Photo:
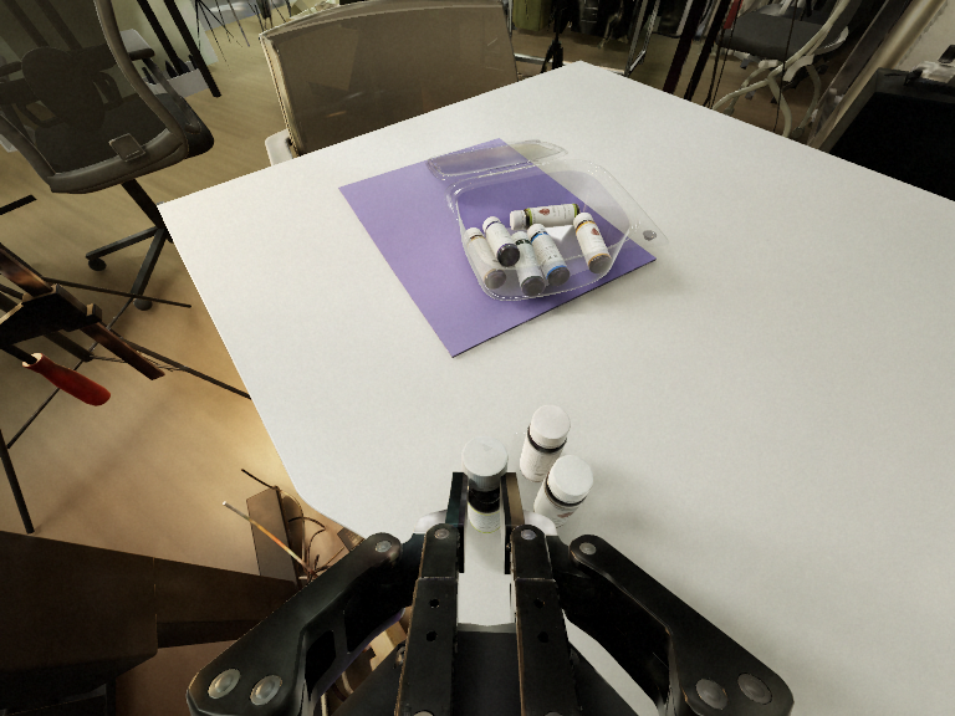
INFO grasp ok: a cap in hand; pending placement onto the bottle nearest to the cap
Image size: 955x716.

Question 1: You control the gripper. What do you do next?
Swing the cap's rear end 11 degrees toward the viewer, pivoting on its lower end. Shift the cap 0.002 m to the right and 0.001 m toward the viewer. Then guide it straight on.
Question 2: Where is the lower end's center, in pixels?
(484, 470)
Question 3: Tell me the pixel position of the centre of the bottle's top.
(487, 485)
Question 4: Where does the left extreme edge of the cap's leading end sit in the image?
(461, 469)
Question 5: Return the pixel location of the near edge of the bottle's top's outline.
(487, 501)
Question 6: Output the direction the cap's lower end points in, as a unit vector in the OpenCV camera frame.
[-0.01, 0.72, 0.69]
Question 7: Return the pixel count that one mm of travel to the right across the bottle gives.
1.9
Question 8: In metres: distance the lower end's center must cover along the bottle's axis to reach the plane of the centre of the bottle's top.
0.022 m
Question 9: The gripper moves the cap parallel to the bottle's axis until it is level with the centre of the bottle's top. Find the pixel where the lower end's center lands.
(484, 483)
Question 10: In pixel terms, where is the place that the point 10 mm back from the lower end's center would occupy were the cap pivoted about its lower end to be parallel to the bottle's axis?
(484, 463)
